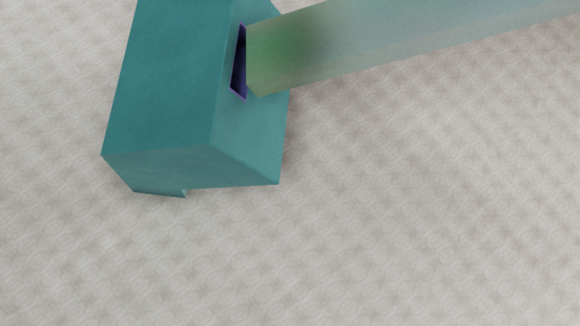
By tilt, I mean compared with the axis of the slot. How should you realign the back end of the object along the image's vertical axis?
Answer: Tilt it down
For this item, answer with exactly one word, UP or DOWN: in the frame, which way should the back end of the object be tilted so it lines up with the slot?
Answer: DOWN
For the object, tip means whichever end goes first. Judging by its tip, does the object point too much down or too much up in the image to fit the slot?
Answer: down
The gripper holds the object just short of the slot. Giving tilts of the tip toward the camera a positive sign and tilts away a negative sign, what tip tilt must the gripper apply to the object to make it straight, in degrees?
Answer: -11°
